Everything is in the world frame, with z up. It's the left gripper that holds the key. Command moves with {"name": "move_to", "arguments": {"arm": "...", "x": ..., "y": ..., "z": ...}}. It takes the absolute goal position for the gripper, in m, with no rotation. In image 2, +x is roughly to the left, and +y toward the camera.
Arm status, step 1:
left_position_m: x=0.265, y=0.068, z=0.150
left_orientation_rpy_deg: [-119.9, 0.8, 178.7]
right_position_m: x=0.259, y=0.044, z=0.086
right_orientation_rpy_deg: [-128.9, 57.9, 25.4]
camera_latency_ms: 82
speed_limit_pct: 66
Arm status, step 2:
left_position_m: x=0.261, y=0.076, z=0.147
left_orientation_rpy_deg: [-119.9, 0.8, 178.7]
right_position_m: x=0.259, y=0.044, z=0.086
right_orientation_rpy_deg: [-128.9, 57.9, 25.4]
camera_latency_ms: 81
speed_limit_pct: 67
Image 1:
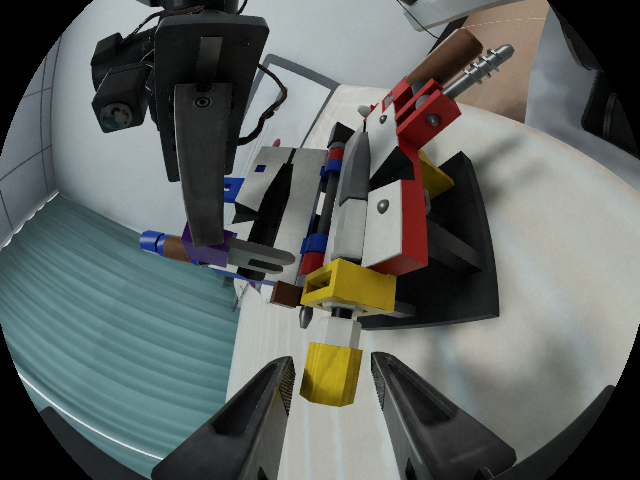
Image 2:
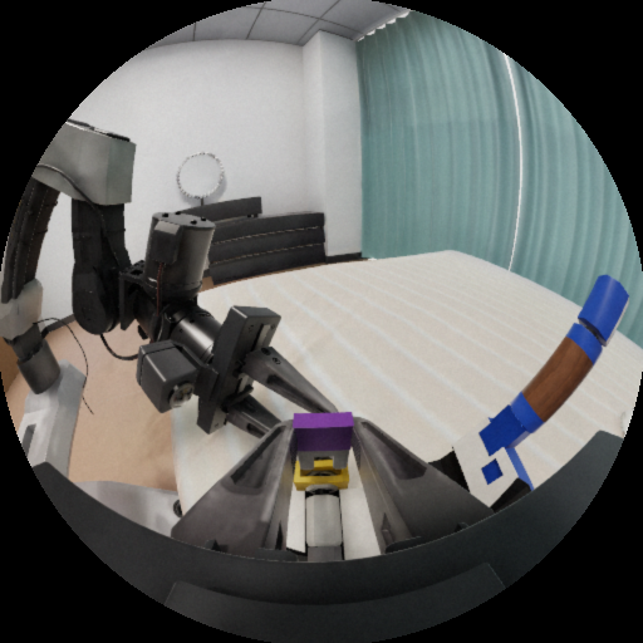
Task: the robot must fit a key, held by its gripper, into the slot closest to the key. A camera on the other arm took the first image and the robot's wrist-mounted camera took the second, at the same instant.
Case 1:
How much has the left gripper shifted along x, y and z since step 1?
x=-0.004, y=0.008, z=-0.003
